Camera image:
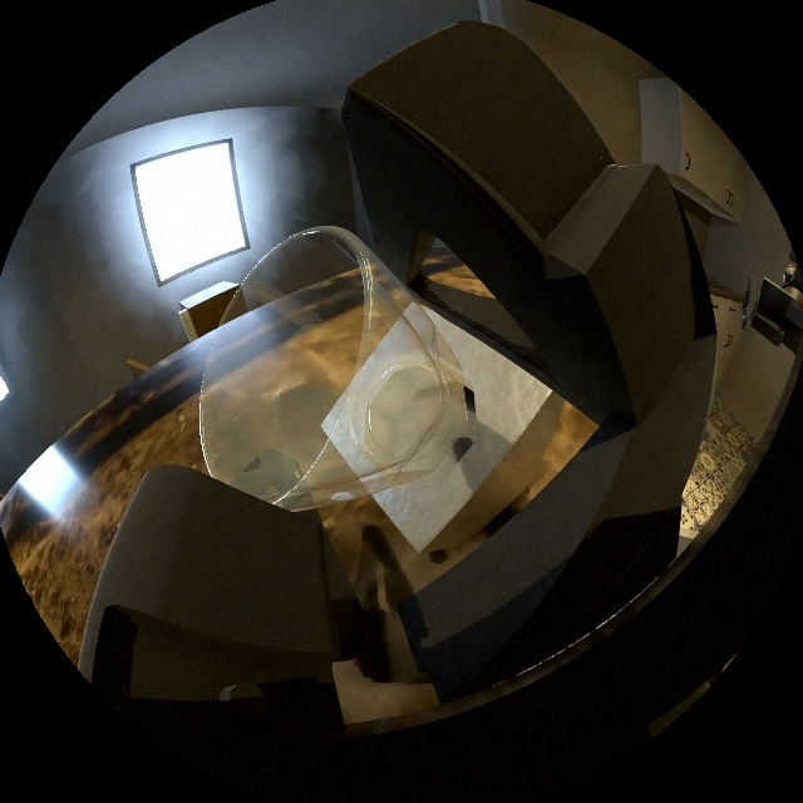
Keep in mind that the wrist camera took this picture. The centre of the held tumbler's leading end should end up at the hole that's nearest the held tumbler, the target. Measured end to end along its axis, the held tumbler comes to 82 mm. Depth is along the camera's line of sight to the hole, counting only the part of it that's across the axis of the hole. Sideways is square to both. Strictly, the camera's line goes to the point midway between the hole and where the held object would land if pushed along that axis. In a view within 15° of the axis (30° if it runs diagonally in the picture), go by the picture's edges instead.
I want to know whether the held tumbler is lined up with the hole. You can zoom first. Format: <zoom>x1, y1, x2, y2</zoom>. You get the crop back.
<zoom>150, 140, 600, 590</zoom>
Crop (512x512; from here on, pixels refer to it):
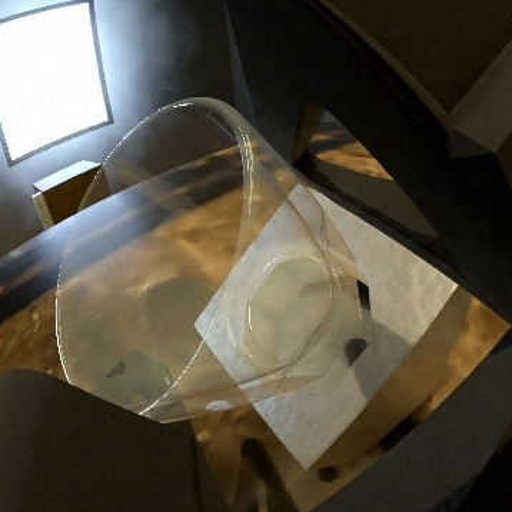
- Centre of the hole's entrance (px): [300, 320]
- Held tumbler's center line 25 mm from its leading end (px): [258, 294]
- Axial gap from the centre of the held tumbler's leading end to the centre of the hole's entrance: 16.4 mm
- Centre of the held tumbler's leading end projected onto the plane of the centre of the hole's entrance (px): [312, 318]
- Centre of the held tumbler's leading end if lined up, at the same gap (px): [281, 309]
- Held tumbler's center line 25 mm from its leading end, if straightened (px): [257, 284]
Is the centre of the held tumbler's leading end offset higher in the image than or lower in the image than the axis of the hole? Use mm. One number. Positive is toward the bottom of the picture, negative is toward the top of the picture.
-3.7
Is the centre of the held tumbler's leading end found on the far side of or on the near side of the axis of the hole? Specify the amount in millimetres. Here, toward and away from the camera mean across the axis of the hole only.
5.2 mm to the near side
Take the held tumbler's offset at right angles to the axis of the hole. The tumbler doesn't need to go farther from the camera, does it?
Yes, it does.
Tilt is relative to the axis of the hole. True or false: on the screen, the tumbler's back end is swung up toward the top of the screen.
False
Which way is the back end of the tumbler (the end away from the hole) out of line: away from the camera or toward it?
Toward it
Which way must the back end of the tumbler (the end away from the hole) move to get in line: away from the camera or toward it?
Away from the camera
